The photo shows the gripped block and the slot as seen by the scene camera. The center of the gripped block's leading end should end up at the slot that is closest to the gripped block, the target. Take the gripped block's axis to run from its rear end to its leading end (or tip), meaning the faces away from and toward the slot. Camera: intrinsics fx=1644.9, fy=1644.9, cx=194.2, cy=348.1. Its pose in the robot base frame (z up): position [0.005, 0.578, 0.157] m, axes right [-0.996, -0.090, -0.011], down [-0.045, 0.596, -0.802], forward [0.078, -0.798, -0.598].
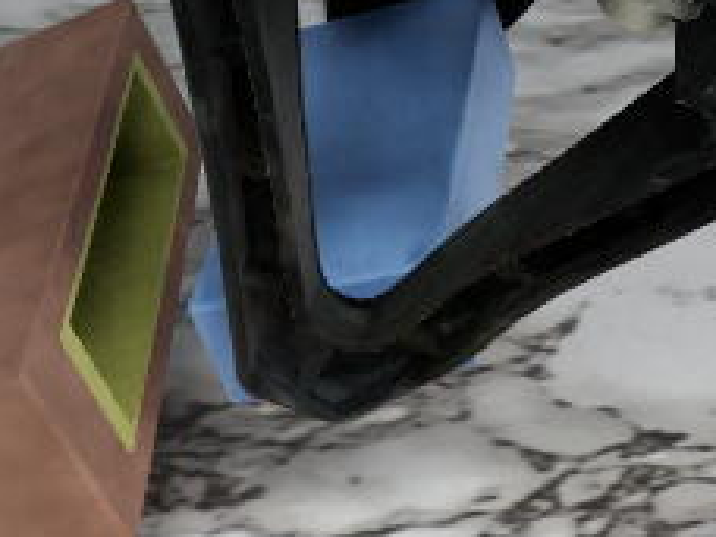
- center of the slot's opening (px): [133, 229]
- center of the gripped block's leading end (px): [260, 202]
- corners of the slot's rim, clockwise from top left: [135, 67], [183, 158], [131, 427], [68, 323]
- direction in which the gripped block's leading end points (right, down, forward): [-0.90, 0.15, 0.41]
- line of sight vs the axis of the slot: 71°
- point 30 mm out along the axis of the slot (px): [354, 152]
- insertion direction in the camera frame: [-0.90, 0.29, 0.32]
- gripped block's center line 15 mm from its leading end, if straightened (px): [373, 163]
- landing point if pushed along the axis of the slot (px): [139, 244]

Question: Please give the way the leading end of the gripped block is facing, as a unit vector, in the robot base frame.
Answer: [0.92, -0.15, -0.36]

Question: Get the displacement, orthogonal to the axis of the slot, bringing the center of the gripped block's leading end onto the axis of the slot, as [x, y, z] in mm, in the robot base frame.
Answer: [0.8, -0.7, 1.7]

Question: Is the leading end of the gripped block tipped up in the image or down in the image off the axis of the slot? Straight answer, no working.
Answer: up

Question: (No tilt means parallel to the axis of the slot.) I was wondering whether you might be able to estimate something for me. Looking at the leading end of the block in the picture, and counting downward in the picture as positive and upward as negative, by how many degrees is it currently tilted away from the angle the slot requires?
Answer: -7°

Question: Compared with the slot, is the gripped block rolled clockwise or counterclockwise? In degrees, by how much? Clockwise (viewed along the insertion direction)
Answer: 1° counterclockwise

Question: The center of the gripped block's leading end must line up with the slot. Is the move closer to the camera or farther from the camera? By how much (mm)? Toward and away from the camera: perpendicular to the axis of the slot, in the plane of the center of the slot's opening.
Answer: 0.3 mm closer

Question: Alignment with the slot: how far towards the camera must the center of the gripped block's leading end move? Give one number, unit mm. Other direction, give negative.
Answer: 0.3

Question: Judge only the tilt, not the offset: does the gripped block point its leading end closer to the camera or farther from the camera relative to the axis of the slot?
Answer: farther

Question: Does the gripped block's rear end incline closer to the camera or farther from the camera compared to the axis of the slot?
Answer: closer

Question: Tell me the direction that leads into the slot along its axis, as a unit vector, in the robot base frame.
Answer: [0.91, 0.00, -0.41]
